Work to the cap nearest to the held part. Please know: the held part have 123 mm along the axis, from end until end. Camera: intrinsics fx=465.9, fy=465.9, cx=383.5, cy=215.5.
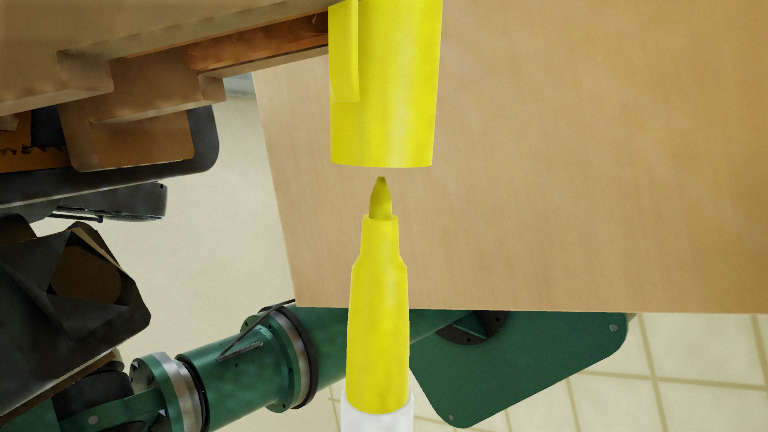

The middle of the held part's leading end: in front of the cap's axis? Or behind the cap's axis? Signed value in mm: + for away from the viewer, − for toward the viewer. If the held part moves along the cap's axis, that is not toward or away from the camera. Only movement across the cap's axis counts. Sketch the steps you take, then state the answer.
Leading end at (381,176), cap at (381,162)
Gap along the axis ≈ 2.5 mm
Pushed straight in, it lands at (381,159)
Its miss has a component of 3.5 px away from the viewer
Scale that way ≈ 0.57 px/mm
Offset = 3.5 / 0.57 = 6.1 mm
=> 6.1
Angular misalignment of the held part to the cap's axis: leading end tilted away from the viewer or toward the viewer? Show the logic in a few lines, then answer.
Leading end at (381,176)
30 mm back along its center line: (377,360)
If it were straight, that would be at (374,367)
The difference has a component of 6.1 px away from the viewer
At about 3.18 px/mm, that's 6.1 / 3.18 = 1.9 mm
Its rear end leans asin(1.9 / 30) = 4° that way, so its leading end points toward the viewer
=> Toward
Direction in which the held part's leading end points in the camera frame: [0.02, -0.97, -0.26]
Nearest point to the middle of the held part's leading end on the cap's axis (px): (380,181)
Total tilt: 4°
